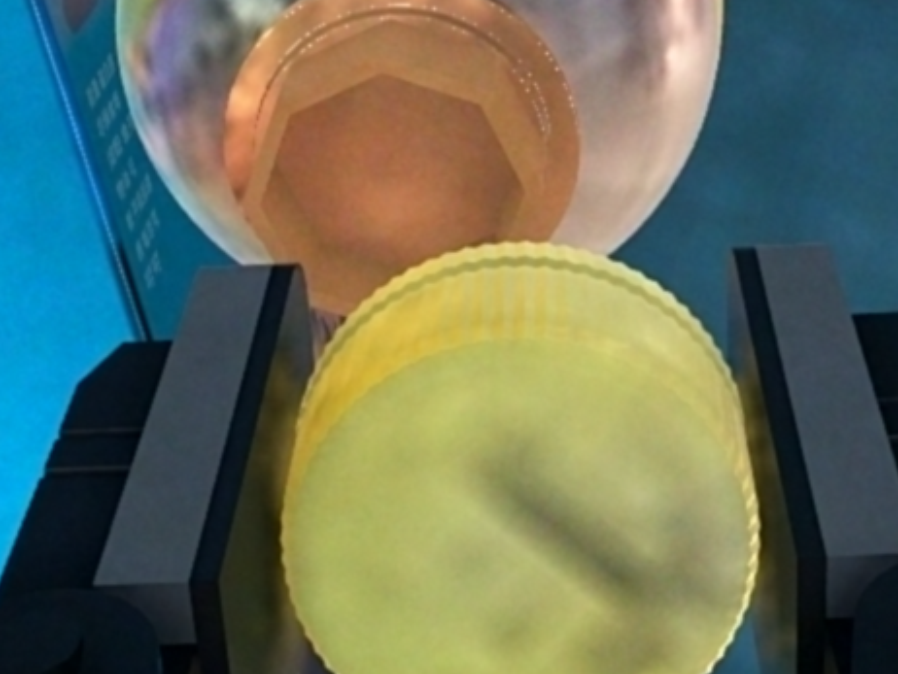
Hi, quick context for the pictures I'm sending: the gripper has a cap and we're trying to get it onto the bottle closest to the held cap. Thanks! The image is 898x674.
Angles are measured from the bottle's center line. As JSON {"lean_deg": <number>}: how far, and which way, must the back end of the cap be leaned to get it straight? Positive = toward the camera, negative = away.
{"lean_deg": -3.0}
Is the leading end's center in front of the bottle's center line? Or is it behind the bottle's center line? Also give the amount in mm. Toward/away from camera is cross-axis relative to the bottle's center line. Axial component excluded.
2.4 mm behind
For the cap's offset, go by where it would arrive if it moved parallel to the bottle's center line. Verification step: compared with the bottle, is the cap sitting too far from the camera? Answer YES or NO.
YES
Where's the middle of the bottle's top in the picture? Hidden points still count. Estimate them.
(392,197)
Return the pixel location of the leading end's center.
(522,451)
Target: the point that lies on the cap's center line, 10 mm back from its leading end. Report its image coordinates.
(518,522)
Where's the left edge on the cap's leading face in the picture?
(298,424)
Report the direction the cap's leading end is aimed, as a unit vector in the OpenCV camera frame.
[-0.02, -0.25, 0.97]
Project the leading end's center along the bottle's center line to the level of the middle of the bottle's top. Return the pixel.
(531,241)
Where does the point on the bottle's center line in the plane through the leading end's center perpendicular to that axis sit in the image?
(349,398)
